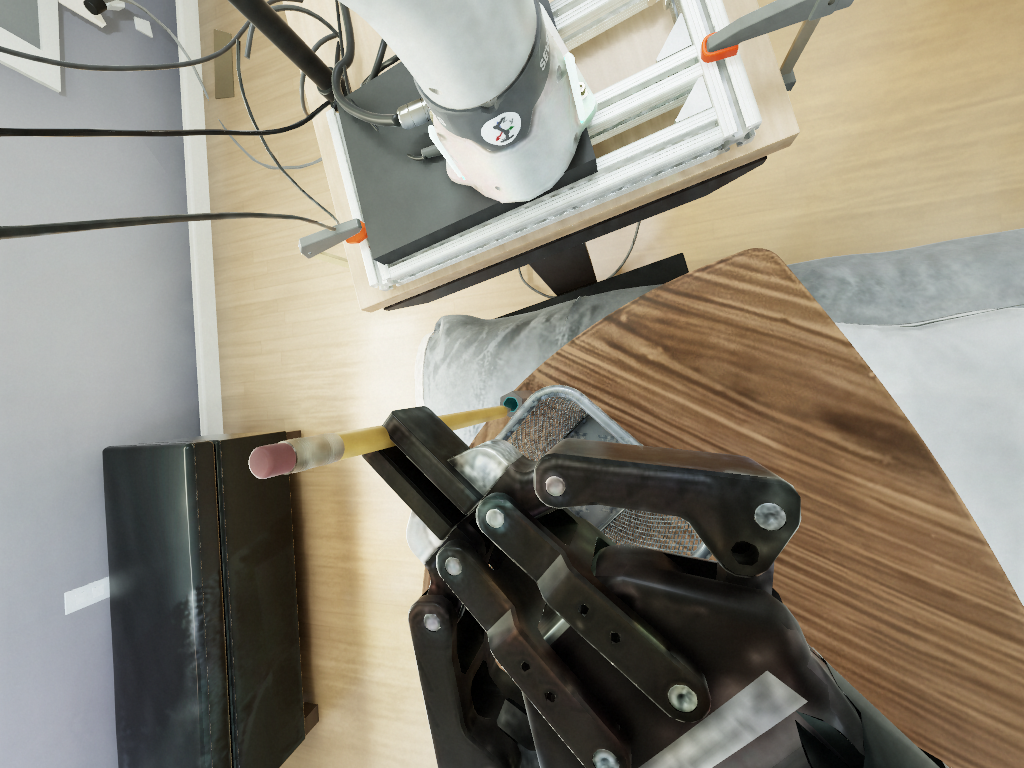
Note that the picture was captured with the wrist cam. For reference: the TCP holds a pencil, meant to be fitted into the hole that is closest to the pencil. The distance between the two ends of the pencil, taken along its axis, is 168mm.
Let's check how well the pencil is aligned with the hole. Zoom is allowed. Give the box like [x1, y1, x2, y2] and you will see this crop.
[470, 360, 570, 460]
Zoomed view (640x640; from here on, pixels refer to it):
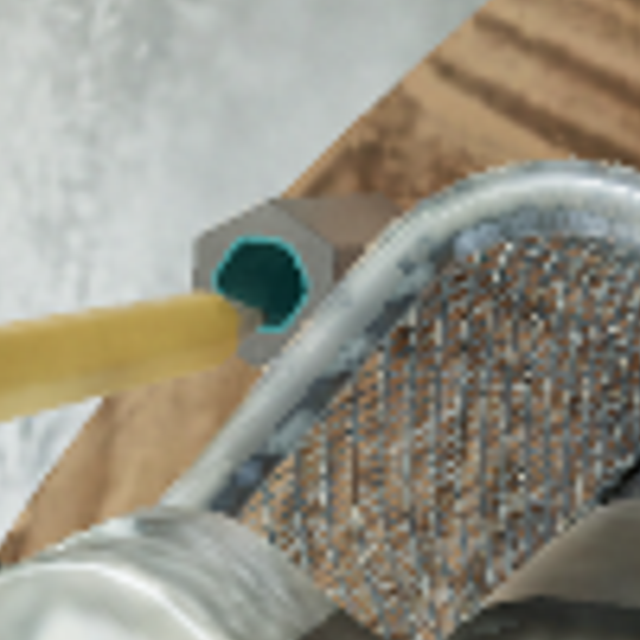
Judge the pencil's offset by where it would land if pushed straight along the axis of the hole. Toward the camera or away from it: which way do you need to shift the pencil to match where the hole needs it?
Away
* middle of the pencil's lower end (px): (262, 317)
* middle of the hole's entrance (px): (261, 284)
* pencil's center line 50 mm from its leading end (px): (67, 358)
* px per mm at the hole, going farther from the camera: 9.2
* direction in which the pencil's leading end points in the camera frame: [0.31, 0.00, 0.95]
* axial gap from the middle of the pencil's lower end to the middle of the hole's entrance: 7 mm
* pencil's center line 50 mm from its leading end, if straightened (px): (67, 353)
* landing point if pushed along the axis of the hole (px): (284, 312)
